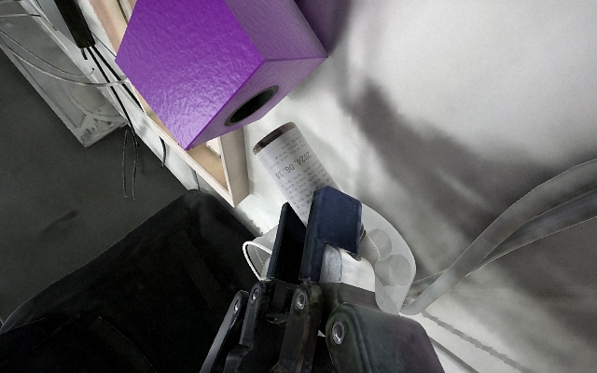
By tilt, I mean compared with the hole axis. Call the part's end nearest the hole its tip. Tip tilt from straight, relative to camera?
3° away from the camera.

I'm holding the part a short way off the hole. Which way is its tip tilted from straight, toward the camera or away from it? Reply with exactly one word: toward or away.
away
